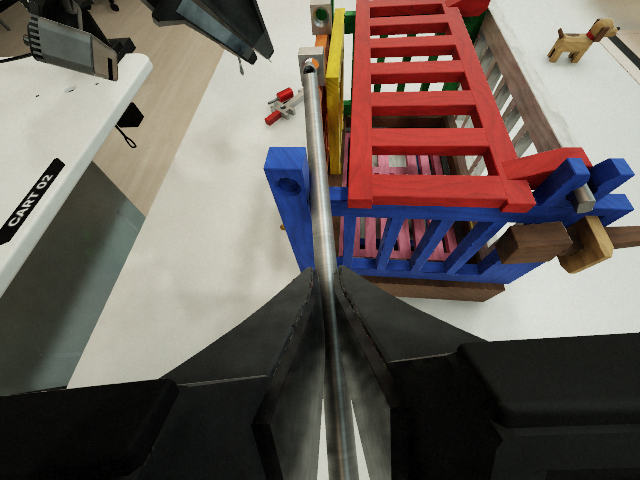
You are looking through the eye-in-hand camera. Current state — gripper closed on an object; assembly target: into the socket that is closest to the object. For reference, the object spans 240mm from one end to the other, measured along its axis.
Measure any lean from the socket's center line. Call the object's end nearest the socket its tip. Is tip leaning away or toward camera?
toward

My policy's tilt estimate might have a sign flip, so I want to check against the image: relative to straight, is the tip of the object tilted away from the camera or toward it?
The tip is tilted toward the camera.

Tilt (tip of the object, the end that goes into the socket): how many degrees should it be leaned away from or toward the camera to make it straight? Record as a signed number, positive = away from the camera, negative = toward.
2°

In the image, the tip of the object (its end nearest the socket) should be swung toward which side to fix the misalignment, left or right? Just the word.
right

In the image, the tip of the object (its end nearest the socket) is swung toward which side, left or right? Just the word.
left

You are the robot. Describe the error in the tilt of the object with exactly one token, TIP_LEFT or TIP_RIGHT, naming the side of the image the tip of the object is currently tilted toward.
TIP_LEFT

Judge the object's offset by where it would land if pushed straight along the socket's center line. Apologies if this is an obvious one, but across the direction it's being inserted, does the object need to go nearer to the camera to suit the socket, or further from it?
further

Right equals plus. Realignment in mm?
1.7 mm

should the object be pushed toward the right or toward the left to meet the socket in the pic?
toward the right

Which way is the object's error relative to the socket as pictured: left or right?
Left
